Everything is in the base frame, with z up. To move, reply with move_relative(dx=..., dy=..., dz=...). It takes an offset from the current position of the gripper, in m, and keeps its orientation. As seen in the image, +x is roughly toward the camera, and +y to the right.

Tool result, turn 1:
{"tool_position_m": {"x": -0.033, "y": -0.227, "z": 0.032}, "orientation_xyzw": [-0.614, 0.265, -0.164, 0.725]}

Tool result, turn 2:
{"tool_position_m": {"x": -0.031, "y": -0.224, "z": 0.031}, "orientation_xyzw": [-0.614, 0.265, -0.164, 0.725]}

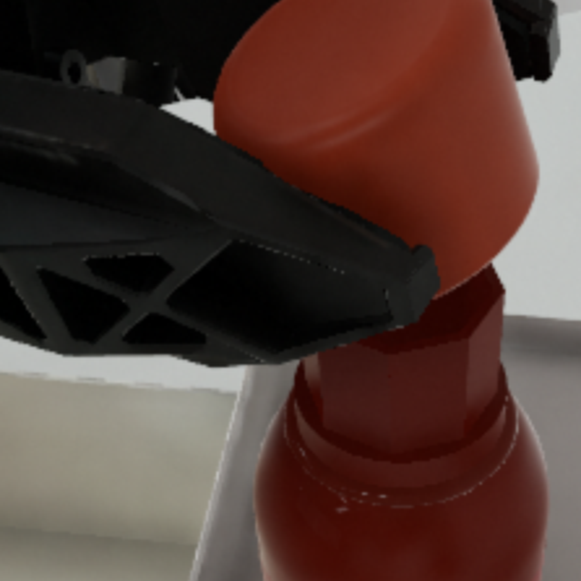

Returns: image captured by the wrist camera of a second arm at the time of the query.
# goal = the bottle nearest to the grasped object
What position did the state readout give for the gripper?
{"x": -0.031, "y": -0.224, "z": 0.031}

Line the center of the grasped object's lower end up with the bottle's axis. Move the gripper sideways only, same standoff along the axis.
move_relative(dx=0.001, dy=-0.001, dz=0.000)
